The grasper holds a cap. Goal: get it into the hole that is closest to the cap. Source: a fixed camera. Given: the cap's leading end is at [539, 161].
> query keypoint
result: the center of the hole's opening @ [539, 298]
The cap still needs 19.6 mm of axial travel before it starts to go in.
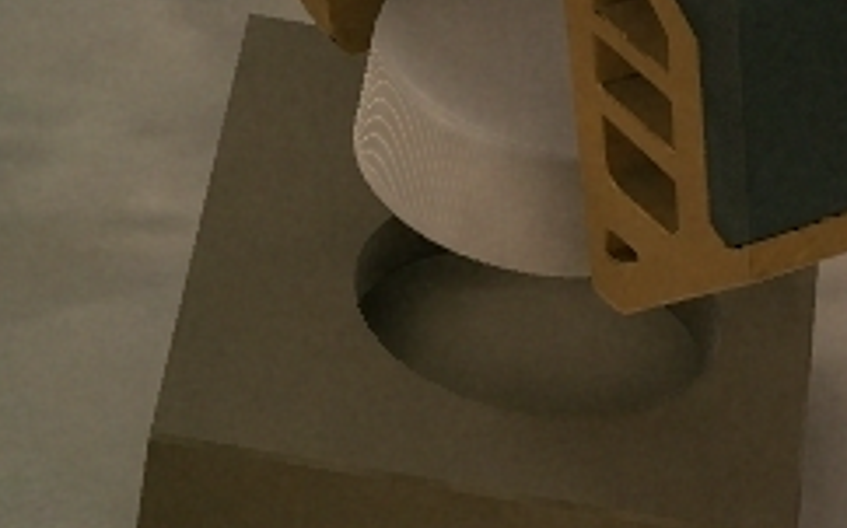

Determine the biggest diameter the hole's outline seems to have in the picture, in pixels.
371 px

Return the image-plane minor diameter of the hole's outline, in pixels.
224 px

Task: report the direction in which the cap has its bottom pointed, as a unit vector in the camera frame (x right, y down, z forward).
[-0.20, 0.77, 0.61]

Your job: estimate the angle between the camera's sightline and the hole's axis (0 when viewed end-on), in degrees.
53°

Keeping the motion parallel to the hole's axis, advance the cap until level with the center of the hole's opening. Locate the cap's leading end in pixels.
[510, 319]

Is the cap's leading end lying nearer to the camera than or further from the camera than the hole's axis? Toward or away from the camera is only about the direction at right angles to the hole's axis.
nearer

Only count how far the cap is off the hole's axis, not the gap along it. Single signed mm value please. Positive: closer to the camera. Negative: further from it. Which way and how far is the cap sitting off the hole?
4.1

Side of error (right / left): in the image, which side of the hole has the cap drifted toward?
Left

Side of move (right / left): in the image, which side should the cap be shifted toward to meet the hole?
Right

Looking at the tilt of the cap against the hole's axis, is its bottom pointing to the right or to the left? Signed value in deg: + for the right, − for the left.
-1

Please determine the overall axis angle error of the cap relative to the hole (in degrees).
1°
